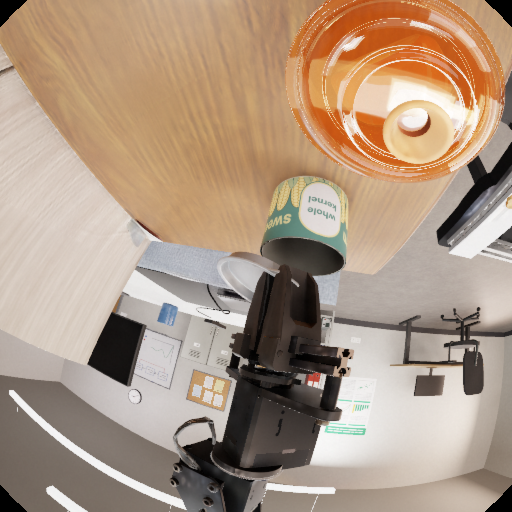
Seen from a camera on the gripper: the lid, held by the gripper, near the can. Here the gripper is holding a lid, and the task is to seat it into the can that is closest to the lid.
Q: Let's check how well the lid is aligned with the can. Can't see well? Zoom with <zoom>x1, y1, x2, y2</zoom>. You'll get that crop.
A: <zoom>130, 150, 390, 410</zoom>
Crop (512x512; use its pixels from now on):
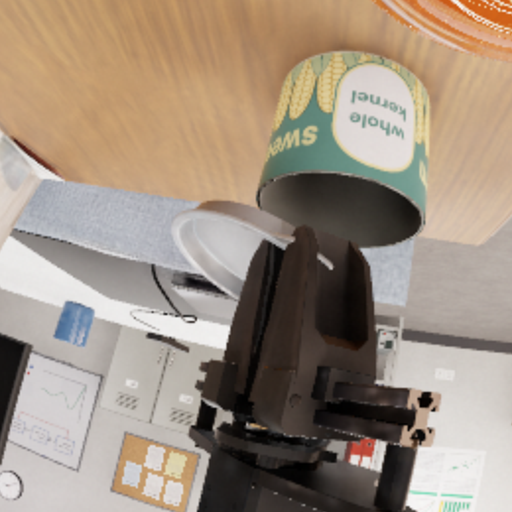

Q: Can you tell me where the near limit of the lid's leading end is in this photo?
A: (271, 213)

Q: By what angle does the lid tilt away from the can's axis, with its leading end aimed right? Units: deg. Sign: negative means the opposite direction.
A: +15

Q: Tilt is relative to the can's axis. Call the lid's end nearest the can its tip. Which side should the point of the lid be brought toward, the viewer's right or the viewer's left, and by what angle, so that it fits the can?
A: The viewer's left, 15°

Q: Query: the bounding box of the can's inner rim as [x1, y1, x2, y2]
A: [260, 172, 421, 245]

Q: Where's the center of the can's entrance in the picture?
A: (339, 214)

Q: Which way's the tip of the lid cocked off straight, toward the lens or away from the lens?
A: Away

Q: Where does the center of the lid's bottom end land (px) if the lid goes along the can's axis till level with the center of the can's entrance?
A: (280, 194)

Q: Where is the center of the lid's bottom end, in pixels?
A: (266, 256)

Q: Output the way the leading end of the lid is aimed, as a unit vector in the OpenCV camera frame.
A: [0.47, -0.76, 0.46]

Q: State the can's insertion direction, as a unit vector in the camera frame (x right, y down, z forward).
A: [0.22, -0.89, 0.39]

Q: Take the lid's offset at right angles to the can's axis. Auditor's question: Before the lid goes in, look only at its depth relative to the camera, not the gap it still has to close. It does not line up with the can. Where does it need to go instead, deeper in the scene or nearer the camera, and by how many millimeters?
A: Deeper in the scene, 8 mm
